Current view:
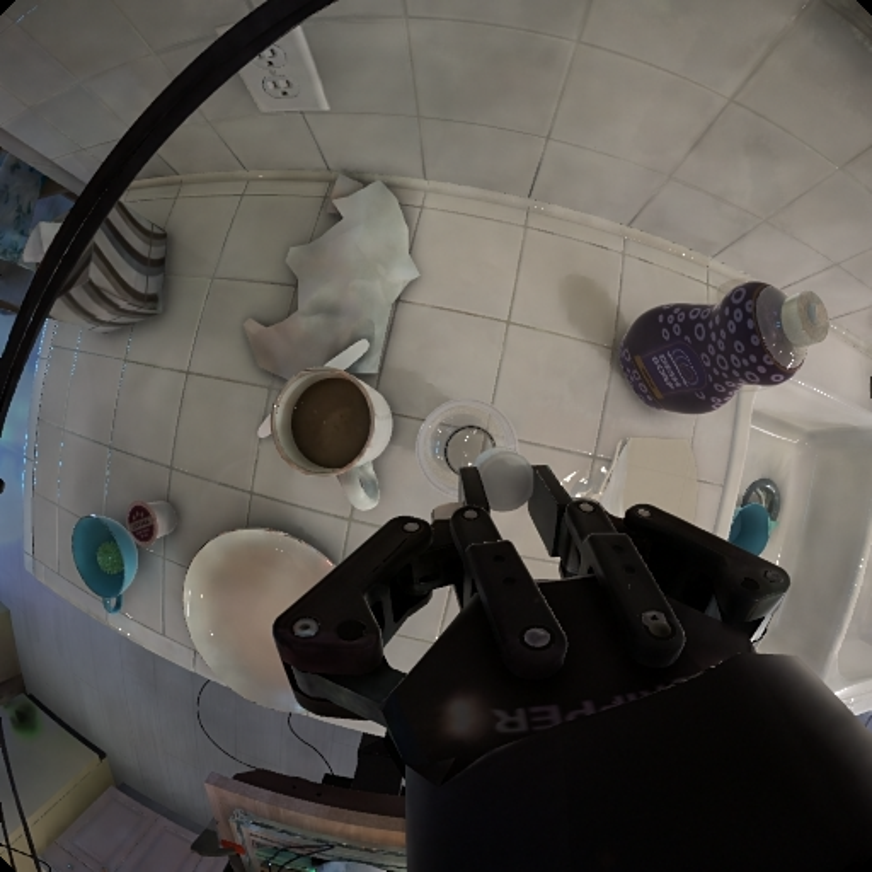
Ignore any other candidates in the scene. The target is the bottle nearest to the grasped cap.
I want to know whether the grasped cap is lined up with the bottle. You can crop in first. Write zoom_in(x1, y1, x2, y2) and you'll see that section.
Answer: zoom_in(400, 350, 580, 530)
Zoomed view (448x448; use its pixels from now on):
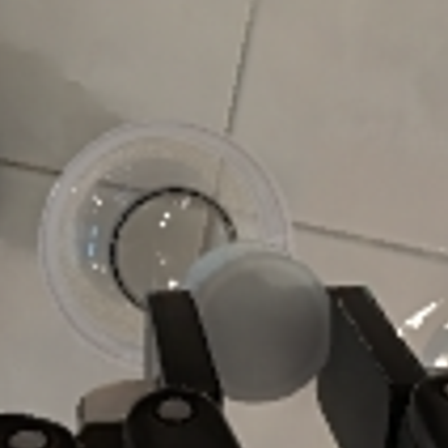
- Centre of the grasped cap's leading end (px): (245, 314)
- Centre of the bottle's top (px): (175, 254)
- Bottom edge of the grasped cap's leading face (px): (243, 388)
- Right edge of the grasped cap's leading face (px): (318, 313)
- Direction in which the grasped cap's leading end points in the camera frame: [-0.05, -0.09, 0.99]
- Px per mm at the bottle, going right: 5.1

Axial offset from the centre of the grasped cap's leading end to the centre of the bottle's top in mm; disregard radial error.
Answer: Can't tell exactly from nearly end-on: roughly 20 to 41 mm. A side view would help.
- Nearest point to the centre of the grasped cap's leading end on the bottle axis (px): (182, 260)
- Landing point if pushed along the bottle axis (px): (231, 302)

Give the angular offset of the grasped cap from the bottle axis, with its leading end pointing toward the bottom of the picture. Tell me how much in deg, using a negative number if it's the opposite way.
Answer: -5

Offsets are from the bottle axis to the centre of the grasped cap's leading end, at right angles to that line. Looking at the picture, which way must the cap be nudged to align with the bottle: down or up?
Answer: Up

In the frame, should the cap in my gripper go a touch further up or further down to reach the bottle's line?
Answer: up
